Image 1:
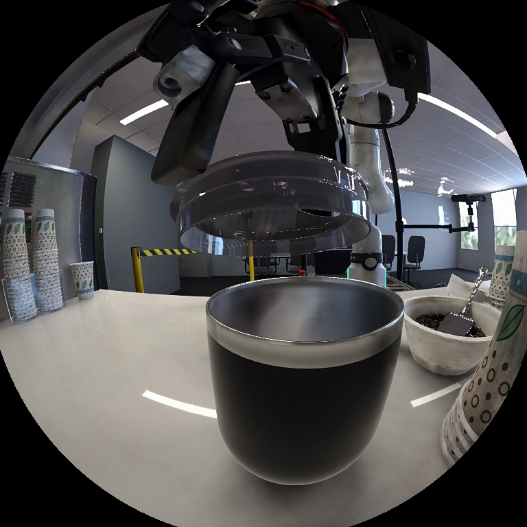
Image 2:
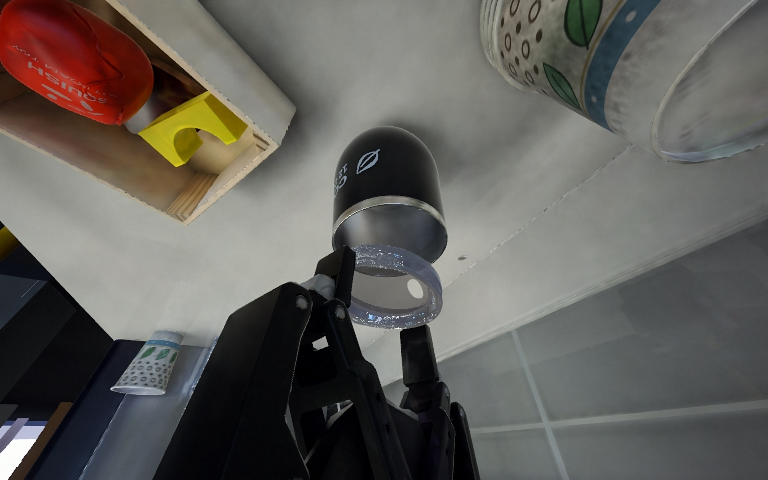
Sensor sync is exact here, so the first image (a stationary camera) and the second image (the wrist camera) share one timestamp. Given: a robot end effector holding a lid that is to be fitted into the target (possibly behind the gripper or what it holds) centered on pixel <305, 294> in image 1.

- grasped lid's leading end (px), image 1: (275, 245)
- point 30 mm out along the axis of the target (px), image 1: (303, 220)
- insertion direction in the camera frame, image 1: [0.04, 0.99, 0.11]
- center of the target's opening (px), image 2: (389, 246)
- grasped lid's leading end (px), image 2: (384, 280)
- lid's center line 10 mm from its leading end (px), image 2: (381, 293)
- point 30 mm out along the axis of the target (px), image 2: (391, 284)
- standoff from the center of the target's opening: 20.5 mm
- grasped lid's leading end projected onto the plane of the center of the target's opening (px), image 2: (383, 256)
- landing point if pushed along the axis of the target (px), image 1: (276, 295)
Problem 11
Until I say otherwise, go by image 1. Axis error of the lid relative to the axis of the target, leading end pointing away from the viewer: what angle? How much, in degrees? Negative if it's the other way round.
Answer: -12
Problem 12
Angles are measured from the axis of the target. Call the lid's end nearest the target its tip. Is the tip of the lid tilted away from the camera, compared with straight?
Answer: No
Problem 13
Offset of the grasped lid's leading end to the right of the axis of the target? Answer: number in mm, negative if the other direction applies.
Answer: -11.7
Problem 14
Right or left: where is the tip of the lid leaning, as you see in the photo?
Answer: right
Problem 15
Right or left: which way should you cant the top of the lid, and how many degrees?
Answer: Right, 2 degrees
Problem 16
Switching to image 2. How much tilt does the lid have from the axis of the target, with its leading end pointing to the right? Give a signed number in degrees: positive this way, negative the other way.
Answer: 11
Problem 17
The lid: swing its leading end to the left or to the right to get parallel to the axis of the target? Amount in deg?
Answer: 11° left
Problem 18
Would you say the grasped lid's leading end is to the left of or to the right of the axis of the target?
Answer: left
